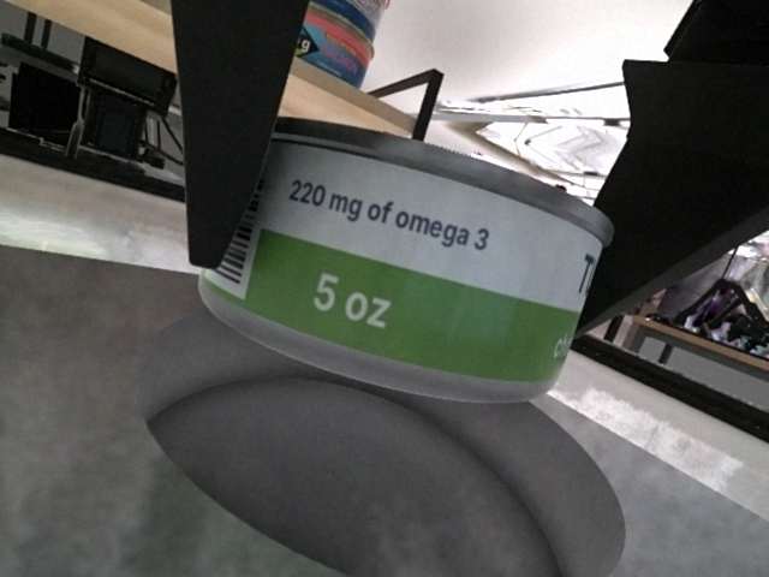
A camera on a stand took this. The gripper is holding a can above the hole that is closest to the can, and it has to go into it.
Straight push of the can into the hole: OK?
No. Swing the can's back end 4° to the right and 3° toward the viewer, pivoting on its lower end. Shift the can 0.62 cm to the right and 2.06 cm toward the viewer. Then slide it straight in.

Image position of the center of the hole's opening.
(387, 389)

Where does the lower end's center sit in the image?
(377, 331)

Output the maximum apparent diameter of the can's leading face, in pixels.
356

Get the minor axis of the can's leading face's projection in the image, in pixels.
81

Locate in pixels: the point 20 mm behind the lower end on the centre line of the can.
(398, 253)

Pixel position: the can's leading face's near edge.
(348, 383)

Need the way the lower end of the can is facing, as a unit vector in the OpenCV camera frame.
[-0.26, 0.96, 0.10]

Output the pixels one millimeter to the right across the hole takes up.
5.1

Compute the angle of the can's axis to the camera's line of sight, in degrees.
78

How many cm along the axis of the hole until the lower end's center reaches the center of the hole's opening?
0.46 cm

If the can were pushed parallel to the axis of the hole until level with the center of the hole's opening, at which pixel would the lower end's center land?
(371, 348)

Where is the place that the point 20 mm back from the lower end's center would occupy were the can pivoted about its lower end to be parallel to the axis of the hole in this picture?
(403, 255)
